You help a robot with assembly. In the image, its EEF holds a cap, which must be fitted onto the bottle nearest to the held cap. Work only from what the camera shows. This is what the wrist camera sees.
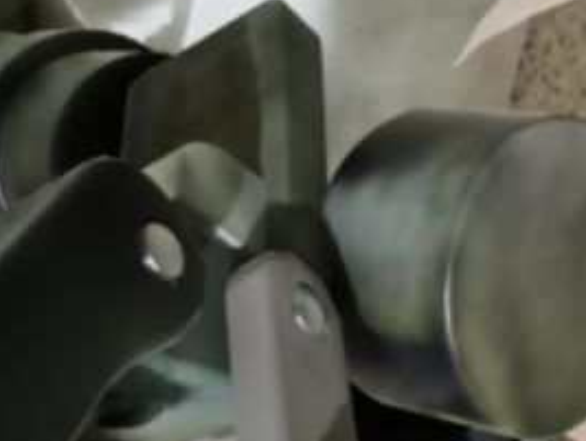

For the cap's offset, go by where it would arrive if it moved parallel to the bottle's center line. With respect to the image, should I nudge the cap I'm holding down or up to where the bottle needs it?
up
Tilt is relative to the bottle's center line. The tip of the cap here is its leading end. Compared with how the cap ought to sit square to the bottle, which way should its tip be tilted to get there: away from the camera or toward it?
Away from the camera
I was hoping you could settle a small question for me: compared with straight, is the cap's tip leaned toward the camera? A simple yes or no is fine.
Yes
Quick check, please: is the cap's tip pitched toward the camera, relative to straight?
Yes
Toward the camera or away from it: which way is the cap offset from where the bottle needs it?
Away
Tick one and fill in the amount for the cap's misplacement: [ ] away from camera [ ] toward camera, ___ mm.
Away from camera, 14 mm
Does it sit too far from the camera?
Yes.
